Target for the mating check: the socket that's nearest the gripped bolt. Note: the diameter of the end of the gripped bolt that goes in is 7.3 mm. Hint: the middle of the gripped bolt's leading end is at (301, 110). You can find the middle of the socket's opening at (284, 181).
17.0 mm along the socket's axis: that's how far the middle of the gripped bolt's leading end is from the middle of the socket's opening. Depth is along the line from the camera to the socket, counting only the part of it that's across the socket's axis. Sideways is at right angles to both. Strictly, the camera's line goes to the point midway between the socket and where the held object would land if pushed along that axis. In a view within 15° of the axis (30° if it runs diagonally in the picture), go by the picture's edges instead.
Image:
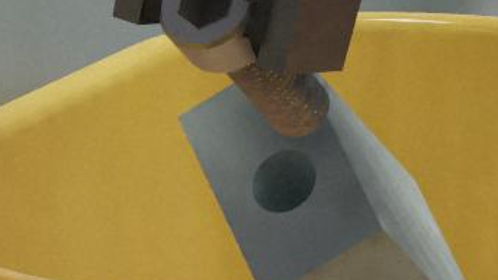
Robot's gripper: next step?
Shift the gripped bolt 7 mm left and 6 mm to the far side. Then slide it straight in.
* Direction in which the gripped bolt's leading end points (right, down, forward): [0.44, 0.38, 0.81]
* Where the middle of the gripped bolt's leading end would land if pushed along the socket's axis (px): (356, 171)
